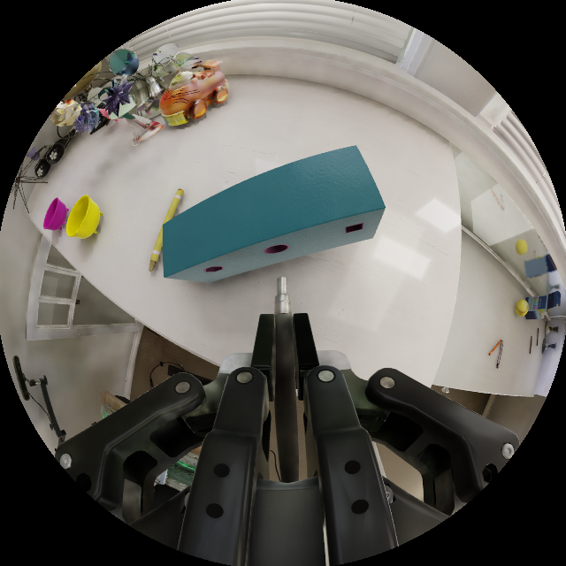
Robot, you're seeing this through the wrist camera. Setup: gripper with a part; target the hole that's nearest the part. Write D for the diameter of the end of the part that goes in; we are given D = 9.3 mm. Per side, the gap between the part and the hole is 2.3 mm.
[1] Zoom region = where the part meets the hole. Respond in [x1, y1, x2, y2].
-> [230, 220, 340, 330]
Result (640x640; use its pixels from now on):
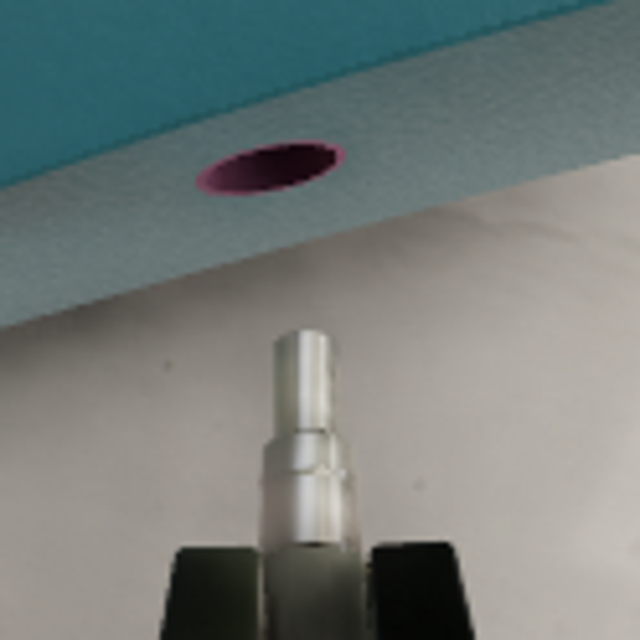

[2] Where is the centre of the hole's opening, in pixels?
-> (271, 169)

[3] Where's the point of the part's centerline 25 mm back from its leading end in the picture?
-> (313, 591)

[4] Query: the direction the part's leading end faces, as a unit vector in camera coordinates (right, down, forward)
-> [-0.03, -0.90, 0.43]

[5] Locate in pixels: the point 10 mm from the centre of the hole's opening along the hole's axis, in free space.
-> (289, 264)

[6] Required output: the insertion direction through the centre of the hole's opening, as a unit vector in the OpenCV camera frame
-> [-0.19, -0.97, 0.13]

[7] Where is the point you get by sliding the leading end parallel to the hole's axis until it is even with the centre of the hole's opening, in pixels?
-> (271, 170)

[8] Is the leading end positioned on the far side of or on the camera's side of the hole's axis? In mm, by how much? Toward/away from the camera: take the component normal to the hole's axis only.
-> Far side, 0.1 mm

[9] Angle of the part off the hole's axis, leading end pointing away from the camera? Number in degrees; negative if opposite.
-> 18.3

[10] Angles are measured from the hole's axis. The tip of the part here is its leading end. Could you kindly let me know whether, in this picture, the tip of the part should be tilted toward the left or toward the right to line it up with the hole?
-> The tip should be tilted toward the left.

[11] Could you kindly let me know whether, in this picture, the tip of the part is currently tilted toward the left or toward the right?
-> The tip is tilted toward the right.
